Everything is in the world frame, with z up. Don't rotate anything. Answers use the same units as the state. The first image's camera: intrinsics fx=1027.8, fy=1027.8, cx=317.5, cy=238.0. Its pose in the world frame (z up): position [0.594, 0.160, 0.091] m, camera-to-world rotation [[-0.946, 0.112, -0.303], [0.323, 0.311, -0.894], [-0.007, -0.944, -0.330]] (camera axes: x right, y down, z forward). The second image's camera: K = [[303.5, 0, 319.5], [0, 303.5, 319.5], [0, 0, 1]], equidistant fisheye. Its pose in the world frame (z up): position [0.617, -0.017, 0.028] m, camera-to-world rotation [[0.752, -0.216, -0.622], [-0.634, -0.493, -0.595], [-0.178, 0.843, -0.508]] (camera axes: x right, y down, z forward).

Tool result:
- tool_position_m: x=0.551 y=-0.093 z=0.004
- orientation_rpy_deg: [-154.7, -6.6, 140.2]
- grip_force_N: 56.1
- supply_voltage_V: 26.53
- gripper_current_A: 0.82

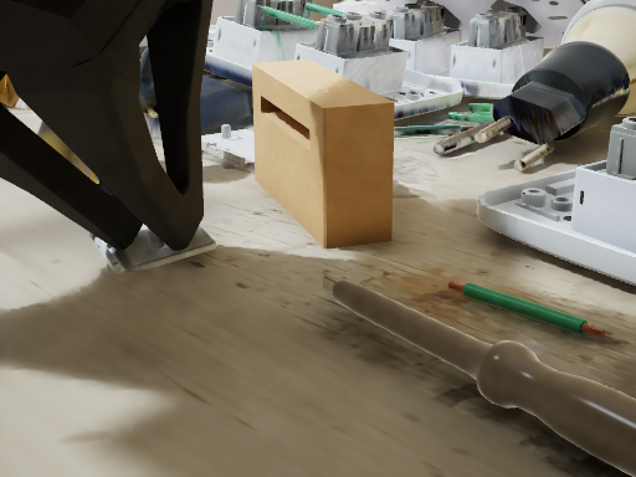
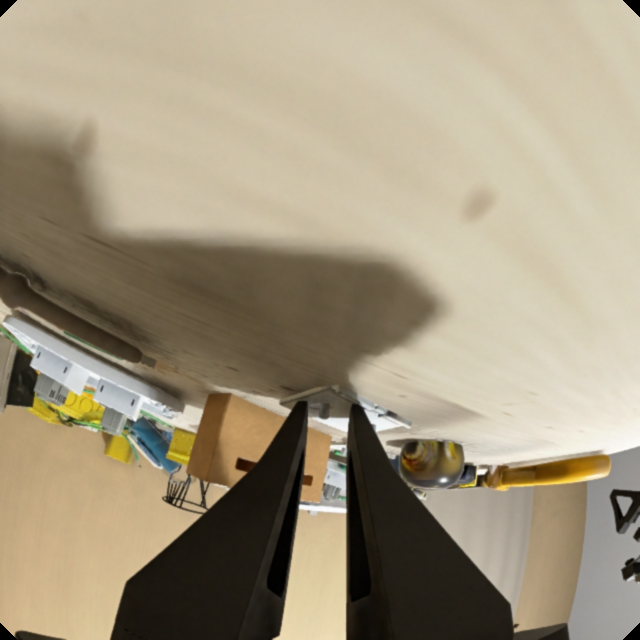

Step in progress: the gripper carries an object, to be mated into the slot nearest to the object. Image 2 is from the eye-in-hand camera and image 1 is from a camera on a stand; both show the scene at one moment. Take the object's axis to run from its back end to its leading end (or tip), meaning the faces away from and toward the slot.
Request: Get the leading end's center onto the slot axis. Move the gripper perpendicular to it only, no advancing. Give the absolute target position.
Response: x=0.551 y=-0.104 z=0.027

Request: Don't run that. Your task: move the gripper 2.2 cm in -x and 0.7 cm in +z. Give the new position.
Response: x=0.529 y=-0.093 z=0.011
